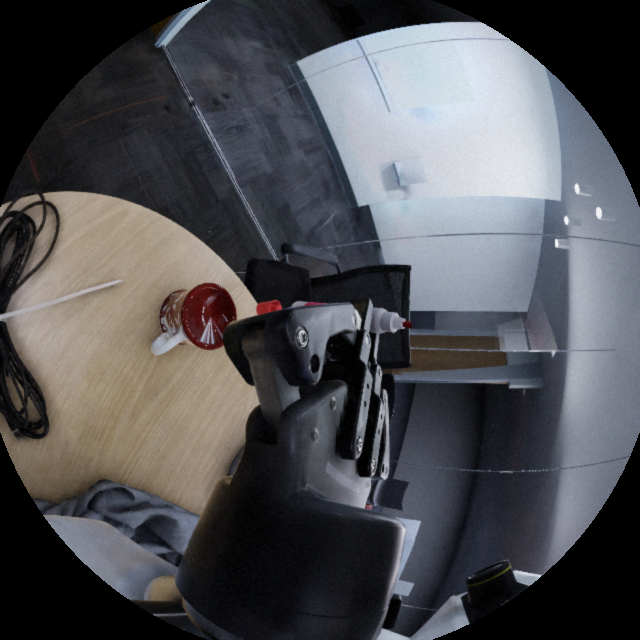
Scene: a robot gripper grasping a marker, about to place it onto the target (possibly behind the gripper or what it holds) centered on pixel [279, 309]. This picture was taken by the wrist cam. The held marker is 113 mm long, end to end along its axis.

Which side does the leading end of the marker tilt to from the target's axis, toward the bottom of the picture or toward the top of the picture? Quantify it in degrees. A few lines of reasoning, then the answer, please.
Leading end at (297, 311)
50 mm back along its center line: (337, 315)
If it were straight, that would be at (347, 309)
The difference has a component of 5.5 px toward the bottom of the picture
At about 1.26 px/mm, that's 5.5 / 1.26 = 4.4 mm
Its rear end leans asin(4.4 / 50) = 5° that way, so its leading end points toward the top of the picture
Final answer: 5 deg up
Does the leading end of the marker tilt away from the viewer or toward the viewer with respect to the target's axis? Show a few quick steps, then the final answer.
If it were straight, the marker would be seen about 53° from end-on
It's seen about 38° from end-on
Its rear end leans 53 - 38 = 15° toward the viewer, so its leading end points away from the viewer
Final answer: away
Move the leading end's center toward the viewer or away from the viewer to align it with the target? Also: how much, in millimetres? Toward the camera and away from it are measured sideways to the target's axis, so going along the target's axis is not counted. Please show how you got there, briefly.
Leading end at (297, 311), target at (279, 309)
Gap along the axis ≈ 28.5 mm
Pushed straight on, it lands at (274, 311)
Its miss has a component of 5.2 px toward the viewer
Scale that way ≈ 0.65 px/mm
Offset = 5.2 / 0.65 = 8.0 mm
Final answer: 8.0 mm away
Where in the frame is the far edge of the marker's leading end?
(305, 311)
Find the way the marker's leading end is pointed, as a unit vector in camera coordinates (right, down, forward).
[-0.68, -0.10, 0.72]
